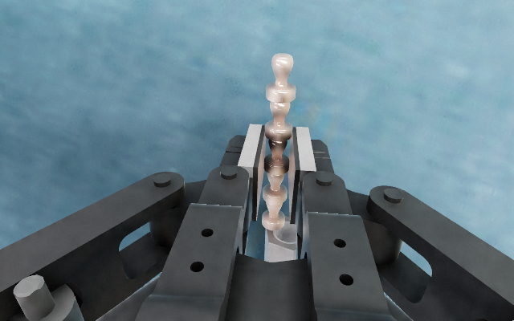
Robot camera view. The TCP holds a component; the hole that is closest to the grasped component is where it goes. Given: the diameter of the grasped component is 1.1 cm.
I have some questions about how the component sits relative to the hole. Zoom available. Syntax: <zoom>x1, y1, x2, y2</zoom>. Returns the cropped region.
<zoom>220, 150, 330, 260</zoom>
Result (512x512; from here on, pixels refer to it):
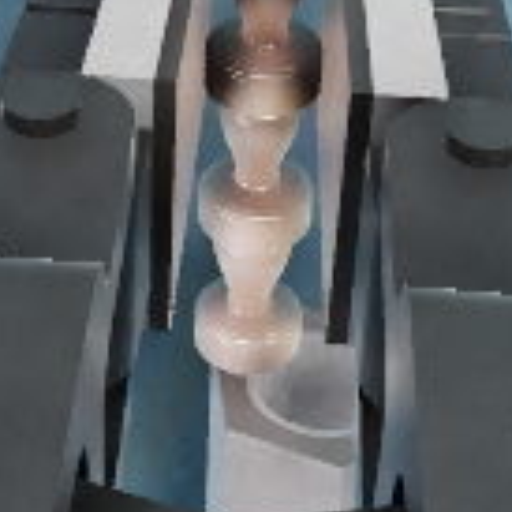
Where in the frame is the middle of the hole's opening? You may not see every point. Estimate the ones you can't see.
[321, 381]
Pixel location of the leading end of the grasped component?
[247, 340]
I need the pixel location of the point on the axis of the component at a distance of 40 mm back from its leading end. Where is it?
[266, 12]
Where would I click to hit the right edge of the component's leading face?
[300, 344]
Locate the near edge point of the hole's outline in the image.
[319, 430]
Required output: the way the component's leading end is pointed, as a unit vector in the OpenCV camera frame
[-0.02, 0.84, 0.54]
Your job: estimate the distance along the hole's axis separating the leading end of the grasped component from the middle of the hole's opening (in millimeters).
1.2 mm
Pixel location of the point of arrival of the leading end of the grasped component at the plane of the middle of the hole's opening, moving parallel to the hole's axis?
[246, 348]
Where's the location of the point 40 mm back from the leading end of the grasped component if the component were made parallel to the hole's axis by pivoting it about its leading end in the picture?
[265, 1]
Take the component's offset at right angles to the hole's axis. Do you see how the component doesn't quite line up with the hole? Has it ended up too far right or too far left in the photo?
It's ended up too far left.
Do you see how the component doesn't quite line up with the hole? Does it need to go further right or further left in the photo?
It needs to go further right.
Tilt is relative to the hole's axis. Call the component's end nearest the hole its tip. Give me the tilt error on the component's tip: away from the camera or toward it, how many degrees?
Away from the camera, 3°
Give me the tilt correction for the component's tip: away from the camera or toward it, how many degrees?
Toward the camera, 3°
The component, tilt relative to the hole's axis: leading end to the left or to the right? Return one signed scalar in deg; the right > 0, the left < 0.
0
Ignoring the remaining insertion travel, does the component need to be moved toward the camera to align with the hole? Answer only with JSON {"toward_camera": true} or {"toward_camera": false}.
{"toward_camera": true}
